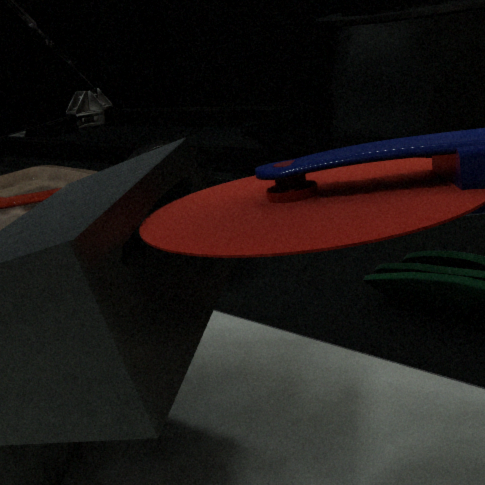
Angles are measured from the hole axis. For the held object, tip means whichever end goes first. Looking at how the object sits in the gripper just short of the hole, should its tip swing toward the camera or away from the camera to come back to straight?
Its tip should swing 15.6° away from the camera.
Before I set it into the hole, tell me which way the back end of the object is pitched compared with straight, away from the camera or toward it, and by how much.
Away from the camera by 15.6°
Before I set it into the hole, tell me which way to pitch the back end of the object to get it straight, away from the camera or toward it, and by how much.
Toward the camera by 15.6°
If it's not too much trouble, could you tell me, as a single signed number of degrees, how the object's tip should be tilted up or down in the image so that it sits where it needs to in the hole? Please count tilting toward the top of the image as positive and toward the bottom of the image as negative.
-7.8°
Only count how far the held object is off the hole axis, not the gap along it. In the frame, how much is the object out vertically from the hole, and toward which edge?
2 mm, toward the bottom edge
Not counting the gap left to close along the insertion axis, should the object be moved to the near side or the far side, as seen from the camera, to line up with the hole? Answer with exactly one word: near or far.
far
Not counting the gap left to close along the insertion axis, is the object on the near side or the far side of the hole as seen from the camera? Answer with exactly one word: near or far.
near
